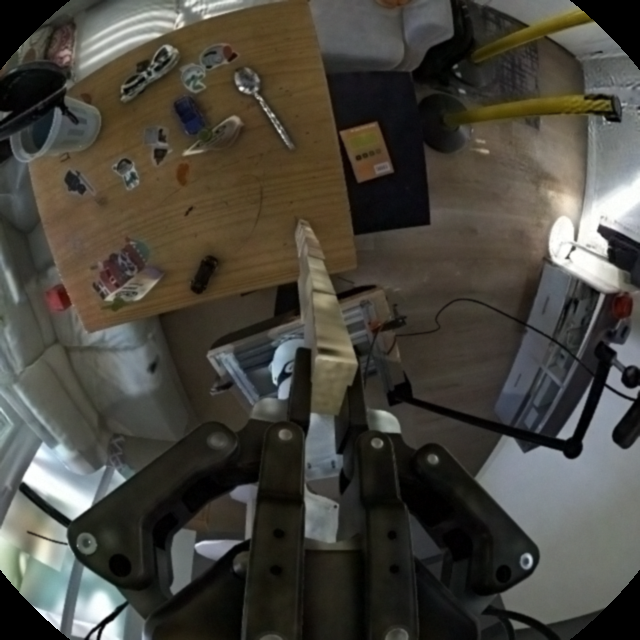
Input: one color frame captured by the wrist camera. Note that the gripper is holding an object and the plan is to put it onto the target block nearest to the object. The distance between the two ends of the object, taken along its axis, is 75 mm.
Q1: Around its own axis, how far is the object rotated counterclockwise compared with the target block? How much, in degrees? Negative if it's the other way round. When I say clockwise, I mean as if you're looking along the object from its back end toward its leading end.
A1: 6

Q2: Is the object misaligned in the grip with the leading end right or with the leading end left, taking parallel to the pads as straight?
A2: left

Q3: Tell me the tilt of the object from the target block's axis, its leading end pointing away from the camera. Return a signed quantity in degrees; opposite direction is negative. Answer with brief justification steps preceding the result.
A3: Leading end at (319, 312)
50 mm back along its center line: (325, 356)
If it were straight, that would be at (330, 364)
The difference has a component of 8.3 px closer to the camera
At about 1.78 px/mm, that's 8.3 / 1.78 = 4.7 mm
Its back end leans asin(4.7 / 50) = 5° that way, so its leading end points farther from the camera
Answer: 5
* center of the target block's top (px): (318, 309)
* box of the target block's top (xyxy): [301, 288, 336, 329]
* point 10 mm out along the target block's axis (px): (320, 317)
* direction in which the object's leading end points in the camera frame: [-0.05, -0.40, 0.91]
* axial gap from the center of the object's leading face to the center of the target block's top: 4.6 mm
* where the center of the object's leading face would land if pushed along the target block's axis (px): (318, 309)
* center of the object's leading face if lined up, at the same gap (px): (319, 312)
